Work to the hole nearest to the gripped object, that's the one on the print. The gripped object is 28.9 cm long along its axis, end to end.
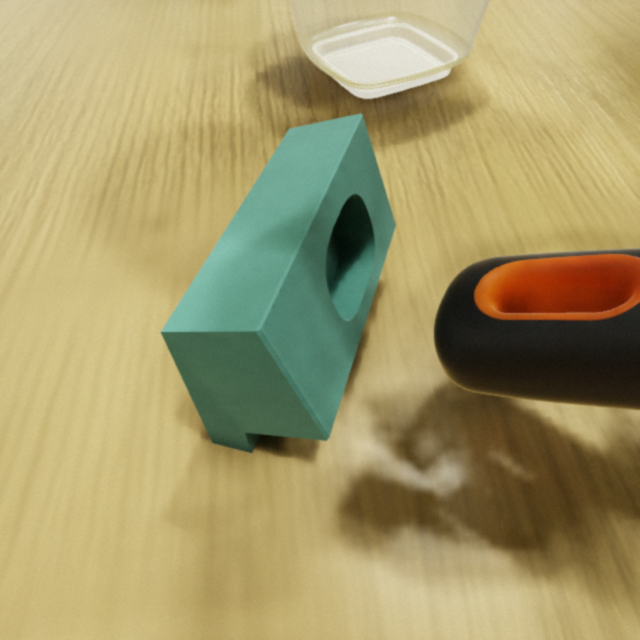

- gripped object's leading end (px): (446, 317)
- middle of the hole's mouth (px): (352, 255)
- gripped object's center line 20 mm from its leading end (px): (522, 323)
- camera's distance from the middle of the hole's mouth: 14.2 cm
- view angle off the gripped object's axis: 67.5°
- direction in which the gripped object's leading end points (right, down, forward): [-0.80, -0.08, 0.59]
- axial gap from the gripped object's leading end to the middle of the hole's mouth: 23.7 mm
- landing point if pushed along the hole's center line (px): (364, 319)
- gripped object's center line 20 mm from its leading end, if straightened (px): (525, 316)
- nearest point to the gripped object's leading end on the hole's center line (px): (438, 248)

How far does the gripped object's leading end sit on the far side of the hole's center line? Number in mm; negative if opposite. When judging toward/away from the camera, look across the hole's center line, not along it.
6.8

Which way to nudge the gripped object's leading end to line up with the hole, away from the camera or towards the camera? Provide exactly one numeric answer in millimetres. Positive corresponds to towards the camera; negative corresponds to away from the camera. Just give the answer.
6.8

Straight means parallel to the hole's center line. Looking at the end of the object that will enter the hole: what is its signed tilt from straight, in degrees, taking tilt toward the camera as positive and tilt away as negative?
-10.4°

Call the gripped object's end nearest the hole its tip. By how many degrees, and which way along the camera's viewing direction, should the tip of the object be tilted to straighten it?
10.4° toward the camera

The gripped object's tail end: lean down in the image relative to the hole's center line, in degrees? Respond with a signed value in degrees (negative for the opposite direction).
4.5
